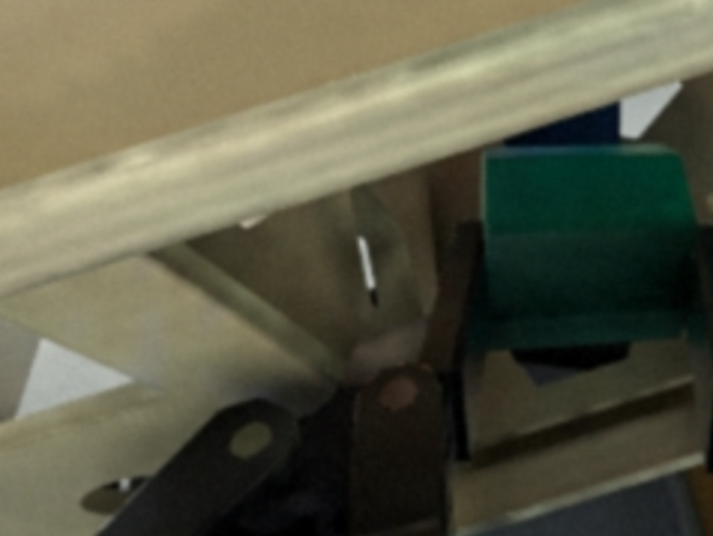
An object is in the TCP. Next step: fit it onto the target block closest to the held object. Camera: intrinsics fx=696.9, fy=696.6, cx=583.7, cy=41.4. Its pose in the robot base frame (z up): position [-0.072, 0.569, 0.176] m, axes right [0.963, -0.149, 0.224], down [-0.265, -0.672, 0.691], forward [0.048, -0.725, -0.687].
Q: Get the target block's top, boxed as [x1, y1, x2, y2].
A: [494, 73, 623, 174]
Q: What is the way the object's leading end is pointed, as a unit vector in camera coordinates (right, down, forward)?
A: [-0.11, -0.73, 0.68]
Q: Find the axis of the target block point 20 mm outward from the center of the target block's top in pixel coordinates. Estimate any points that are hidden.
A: (581, 196)
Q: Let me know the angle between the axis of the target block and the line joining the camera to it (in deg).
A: 53°
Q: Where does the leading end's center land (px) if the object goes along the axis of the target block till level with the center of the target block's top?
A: (560, 127)
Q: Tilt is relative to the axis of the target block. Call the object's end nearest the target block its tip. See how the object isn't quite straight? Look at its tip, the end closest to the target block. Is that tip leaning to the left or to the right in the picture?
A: Right
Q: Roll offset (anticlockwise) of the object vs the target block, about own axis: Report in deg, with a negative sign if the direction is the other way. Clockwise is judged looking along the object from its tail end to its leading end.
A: -8
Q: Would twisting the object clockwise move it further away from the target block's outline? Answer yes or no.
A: Yes
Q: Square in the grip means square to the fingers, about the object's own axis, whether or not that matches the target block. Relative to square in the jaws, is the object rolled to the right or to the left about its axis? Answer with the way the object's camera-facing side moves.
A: right
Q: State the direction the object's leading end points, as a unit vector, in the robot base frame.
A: [0.12, 0.02, -0.99]
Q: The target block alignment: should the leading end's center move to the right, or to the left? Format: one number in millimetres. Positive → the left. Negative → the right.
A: -1
